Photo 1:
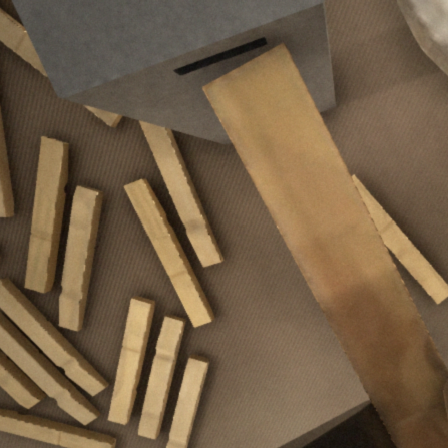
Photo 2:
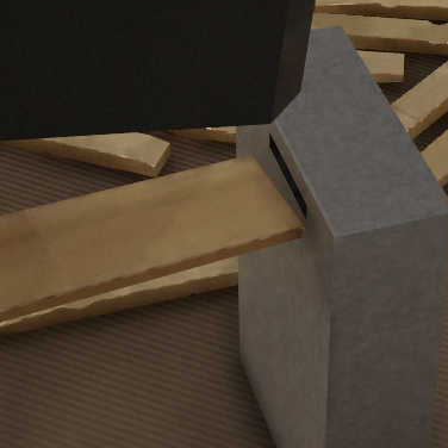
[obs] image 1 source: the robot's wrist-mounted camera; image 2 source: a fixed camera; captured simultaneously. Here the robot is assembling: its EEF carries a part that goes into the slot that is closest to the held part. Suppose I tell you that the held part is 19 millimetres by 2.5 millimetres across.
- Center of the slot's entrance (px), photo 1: (221, 57)
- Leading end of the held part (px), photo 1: (244, 67)
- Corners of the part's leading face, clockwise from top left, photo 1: (201, 87), (284, 42), (286, 48), (207, 92)
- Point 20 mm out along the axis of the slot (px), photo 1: (256, 154)
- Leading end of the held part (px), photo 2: (276, 195)
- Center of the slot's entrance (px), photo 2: (287, 175)
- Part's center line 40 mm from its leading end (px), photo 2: (32, 258)
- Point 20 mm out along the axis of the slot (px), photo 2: (166, 198)
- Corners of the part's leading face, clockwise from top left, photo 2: (250, 153), (304, 226), (302, 238), (249, 165)
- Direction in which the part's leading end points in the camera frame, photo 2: [0.83, -0.24, 0.51]
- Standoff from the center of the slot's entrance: 3.1 mm
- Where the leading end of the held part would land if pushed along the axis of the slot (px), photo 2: (294, 191)
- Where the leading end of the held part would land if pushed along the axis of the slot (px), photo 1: (239, 51)
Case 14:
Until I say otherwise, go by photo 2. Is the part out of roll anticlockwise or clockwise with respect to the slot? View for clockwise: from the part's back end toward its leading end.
Clockwise
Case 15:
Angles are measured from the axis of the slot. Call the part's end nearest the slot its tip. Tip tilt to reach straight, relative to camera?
10° toward the camera.
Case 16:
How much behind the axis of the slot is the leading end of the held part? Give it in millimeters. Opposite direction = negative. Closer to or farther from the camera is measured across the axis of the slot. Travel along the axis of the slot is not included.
-2.5
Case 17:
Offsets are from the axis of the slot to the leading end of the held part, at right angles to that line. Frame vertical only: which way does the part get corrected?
Toward the top
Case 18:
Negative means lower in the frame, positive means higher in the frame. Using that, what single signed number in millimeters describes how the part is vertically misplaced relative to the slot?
-2.8 mm
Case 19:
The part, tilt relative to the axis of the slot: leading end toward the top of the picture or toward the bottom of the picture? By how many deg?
Up, 3°
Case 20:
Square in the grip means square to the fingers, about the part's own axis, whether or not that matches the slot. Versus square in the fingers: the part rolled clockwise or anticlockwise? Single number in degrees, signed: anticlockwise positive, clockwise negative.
-13
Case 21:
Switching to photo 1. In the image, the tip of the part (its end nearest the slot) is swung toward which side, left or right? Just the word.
left
